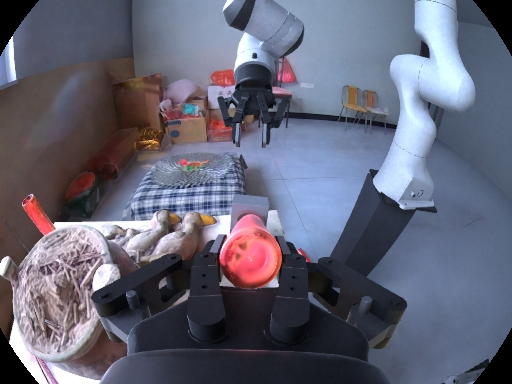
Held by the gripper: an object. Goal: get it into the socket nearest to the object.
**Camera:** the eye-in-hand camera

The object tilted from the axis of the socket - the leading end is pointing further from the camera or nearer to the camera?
further
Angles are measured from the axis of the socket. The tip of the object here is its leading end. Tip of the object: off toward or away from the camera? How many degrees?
Away, 24°
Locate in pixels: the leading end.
x=250, y=226
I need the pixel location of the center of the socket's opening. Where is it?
x=248, y=223
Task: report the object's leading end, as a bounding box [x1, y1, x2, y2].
[238, 214, 263, 238]
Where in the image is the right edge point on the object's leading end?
x=263, y=226
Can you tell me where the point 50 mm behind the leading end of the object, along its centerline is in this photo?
x=251, y=230
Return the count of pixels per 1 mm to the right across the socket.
0.6
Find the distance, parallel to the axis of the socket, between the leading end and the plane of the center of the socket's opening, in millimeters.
Unclear from this far: about 0 to 18 mm. A closer look would settle it.
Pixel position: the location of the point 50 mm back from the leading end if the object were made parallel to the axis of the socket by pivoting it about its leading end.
x=250, y=245
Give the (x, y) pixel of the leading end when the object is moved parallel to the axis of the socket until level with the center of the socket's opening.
x=251, y=223
